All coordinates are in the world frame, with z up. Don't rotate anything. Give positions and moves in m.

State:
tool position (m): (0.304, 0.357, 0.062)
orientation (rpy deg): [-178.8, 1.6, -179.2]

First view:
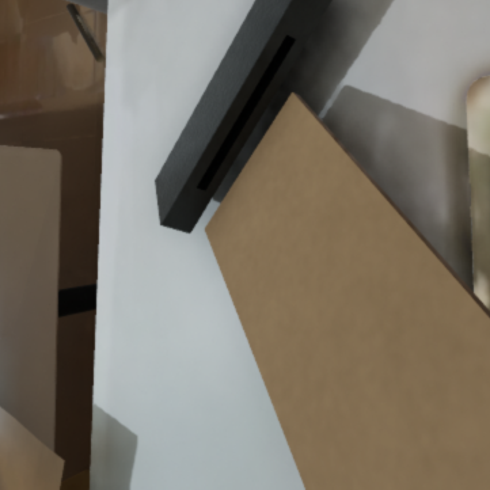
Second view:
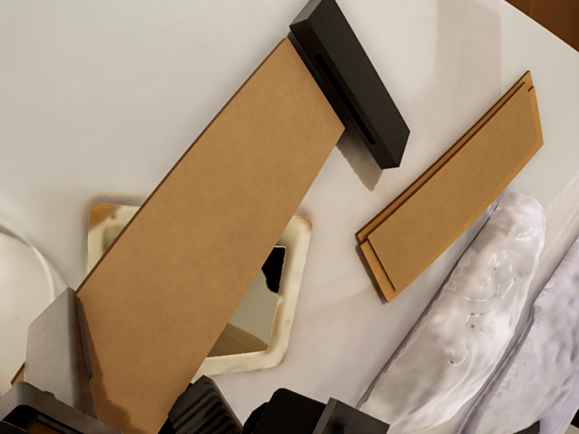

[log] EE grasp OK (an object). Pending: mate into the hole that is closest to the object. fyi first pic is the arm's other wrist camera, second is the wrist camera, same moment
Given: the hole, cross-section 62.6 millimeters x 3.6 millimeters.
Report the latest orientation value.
[-178.8, 1.6, -179.2]
